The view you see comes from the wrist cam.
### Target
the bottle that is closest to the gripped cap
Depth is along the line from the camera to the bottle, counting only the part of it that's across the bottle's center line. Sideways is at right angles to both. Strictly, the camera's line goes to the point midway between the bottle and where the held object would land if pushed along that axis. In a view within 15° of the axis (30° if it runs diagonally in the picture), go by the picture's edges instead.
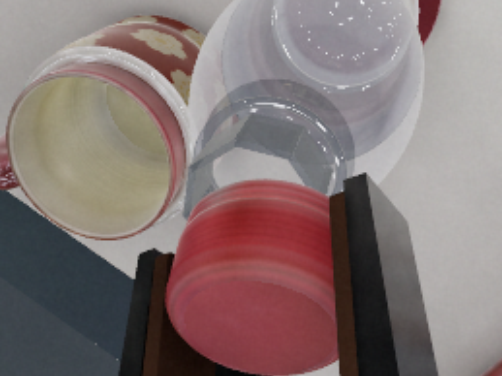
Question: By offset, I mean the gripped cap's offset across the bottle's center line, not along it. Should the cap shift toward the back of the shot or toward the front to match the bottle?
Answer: Toward the front
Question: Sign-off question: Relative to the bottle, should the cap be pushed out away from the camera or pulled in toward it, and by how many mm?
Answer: In toward the camera, 2 mm
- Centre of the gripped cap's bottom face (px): [274, 245]
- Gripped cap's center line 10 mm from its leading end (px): [267, 289]
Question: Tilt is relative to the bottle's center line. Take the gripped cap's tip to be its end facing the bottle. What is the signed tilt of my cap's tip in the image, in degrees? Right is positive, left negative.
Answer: -8.6°
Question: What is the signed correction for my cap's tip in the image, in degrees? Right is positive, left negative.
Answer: 8.6°
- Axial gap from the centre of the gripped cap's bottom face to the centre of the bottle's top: 6 mm
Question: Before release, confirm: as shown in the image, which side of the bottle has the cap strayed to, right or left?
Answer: Right
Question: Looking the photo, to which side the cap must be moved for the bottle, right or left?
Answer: Left
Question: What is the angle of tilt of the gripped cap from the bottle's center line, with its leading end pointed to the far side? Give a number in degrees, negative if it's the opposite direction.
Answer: -14.5
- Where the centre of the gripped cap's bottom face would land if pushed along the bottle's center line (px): [280, 230]
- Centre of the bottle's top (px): [251, 209]
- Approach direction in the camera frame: [0.19, -0.47, 0.86]
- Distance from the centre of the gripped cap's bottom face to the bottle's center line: 7 mm
